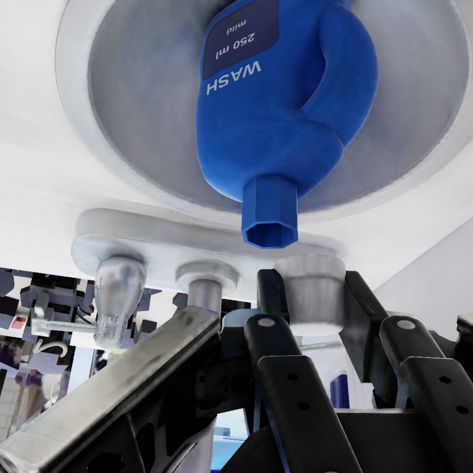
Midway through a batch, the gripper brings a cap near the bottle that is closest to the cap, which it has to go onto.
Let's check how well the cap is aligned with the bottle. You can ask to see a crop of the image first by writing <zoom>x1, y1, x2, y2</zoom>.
<zoom>200, 160, 400, 360</zoom>
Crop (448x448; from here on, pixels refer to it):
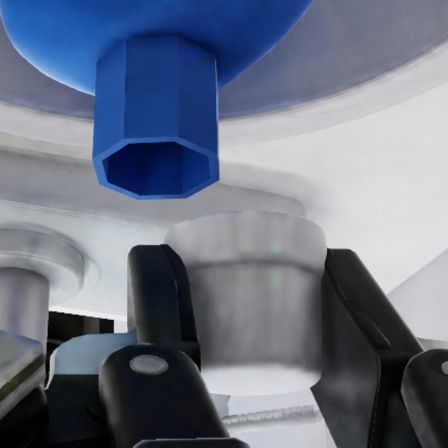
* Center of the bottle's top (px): (156, 170)
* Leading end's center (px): (243, 237)
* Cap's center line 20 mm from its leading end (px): (248, 363)
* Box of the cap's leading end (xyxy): [163, 209, 325, 263]
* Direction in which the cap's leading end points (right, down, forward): [0.03, -0.92, 0.39]
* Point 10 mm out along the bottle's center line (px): (156, 228)

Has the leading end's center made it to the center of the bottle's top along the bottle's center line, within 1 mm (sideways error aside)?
No
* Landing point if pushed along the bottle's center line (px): (242, 205)

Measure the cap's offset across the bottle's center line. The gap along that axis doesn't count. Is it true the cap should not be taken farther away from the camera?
Yes

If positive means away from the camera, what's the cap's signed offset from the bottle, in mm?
+12 mm

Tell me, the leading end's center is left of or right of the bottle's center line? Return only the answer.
Right

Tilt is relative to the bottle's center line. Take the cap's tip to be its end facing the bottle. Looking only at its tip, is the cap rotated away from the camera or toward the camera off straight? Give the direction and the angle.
Toward the camera, 7°
